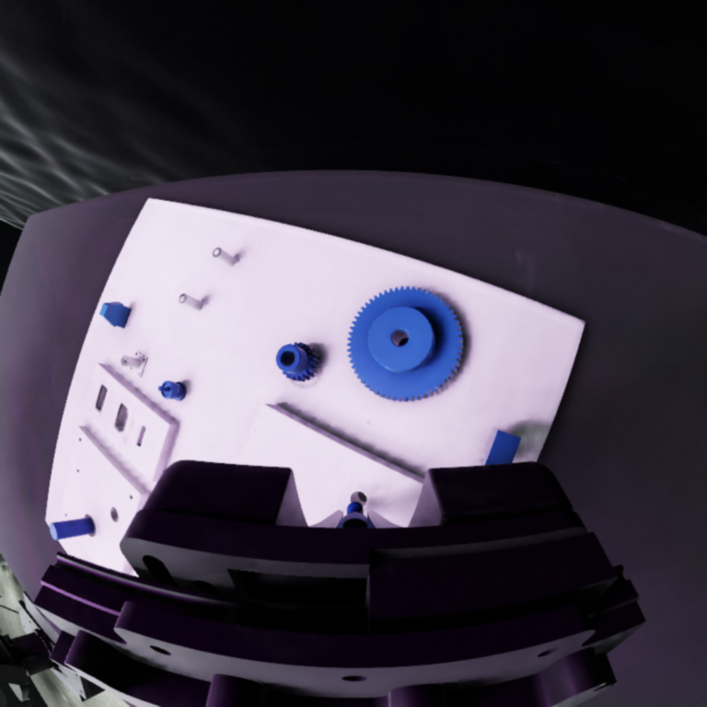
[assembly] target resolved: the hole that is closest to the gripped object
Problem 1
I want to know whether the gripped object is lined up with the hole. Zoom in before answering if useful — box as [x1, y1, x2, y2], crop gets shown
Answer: [290, 470, 390, 570]
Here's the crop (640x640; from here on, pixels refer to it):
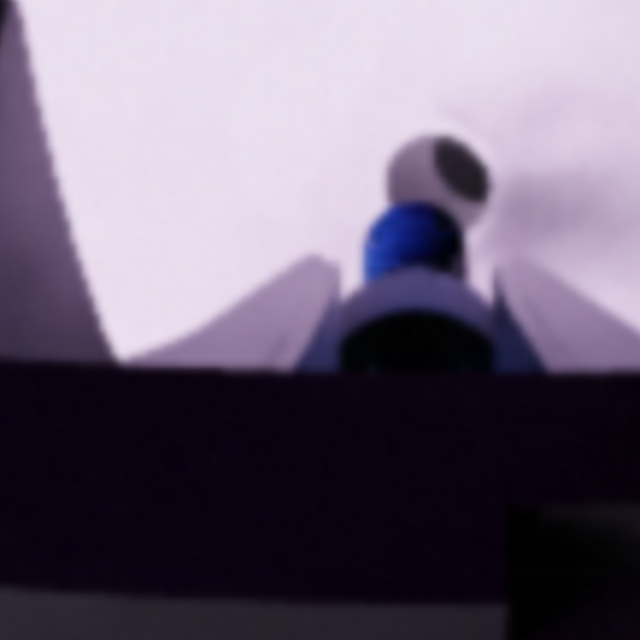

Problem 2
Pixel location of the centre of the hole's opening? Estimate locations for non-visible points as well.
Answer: [437, 186]

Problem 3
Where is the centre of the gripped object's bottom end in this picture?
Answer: [415, 246]

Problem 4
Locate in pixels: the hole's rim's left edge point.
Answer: [386, 183]

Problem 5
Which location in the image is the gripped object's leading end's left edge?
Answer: [363, 247]

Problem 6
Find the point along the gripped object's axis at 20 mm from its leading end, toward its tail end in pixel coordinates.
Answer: [415, 346]

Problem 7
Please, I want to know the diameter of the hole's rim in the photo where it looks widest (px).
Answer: 106 px

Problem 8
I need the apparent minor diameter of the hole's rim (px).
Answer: 99 px

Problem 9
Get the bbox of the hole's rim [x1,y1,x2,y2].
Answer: [386, 134, 489, 237]

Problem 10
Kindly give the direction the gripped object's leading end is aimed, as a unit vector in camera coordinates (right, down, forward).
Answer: [0.00, 0.06, 1.00]

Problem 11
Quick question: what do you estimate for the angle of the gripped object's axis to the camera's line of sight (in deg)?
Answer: 21.0 deg

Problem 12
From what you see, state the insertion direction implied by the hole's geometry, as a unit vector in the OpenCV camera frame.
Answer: [0.29, 0.18, 0.94]

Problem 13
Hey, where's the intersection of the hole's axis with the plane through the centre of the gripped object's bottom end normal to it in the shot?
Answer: [406, 209]

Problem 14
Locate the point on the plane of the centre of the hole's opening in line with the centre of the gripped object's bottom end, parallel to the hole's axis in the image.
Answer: [446, 221]

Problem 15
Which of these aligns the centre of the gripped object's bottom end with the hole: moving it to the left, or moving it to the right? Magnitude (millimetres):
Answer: Left, 0.7 mm

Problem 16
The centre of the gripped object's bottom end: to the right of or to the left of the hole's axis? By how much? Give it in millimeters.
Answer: Right, 0.7 mm

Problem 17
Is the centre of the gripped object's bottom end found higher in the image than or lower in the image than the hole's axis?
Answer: Lower

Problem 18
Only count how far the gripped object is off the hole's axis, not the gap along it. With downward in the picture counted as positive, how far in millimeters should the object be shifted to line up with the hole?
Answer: -3.0 mm

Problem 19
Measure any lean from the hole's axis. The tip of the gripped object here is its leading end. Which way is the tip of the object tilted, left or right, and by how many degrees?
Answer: Left, 16.7 degrees

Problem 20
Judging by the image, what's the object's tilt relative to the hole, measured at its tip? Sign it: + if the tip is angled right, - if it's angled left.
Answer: -16.7°

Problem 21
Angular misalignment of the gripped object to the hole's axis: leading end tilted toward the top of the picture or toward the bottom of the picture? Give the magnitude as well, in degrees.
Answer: Up, 7.2 deg

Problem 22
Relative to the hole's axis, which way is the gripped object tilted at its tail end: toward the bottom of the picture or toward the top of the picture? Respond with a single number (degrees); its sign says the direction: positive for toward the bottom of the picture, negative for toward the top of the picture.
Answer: 7.2
